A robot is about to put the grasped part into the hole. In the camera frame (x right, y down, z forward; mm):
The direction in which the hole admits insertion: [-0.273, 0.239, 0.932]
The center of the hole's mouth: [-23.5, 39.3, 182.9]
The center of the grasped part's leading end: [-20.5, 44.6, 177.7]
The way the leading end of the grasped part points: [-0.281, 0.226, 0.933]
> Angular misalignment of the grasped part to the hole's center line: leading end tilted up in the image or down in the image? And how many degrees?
1° up

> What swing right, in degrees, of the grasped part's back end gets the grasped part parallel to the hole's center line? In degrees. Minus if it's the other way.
0

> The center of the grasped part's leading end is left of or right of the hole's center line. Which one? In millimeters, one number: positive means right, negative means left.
1.9

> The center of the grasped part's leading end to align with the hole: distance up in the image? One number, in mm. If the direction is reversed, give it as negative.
6.4
